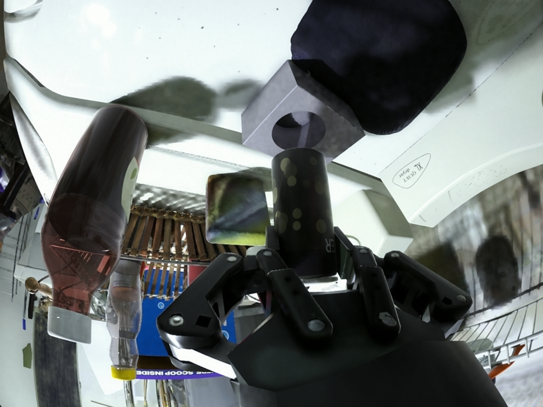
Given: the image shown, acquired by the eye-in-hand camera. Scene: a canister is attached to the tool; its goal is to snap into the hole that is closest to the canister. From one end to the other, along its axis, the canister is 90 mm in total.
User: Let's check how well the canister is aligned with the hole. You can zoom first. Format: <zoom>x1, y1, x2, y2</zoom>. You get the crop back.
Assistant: <zoom>100, 20, 410, 330</zoom>
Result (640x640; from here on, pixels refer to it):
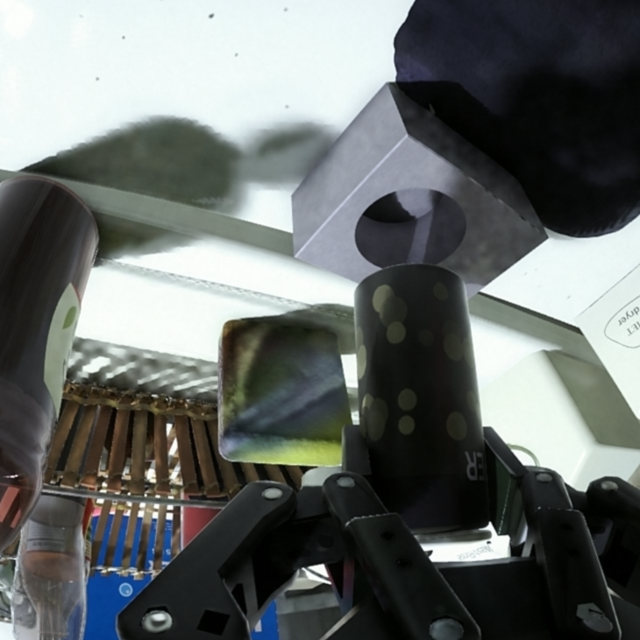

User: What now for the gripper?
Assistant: Tilt the canister's rear end 6° to the right and 14° toward the viewer, pivoting on its leading end. Shift the canister 6.4 mm to the right. Then push it straight in.
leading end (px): (408, 287)
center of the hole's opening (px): (411, 233)
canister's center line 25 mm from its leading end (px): (416, 352)
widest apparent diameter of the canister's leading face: 108 px
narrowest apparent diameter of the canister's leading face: 48 px
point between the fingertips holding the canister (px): (416, 447)
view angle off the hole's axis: 44°
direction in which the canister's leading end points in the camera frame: [-0.06, -0.96, 0.28]
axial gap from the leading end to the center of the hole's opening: 27.7 mm
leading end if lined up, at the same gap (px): (425, 284)
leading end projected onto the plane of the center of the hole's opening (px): (395, 236)
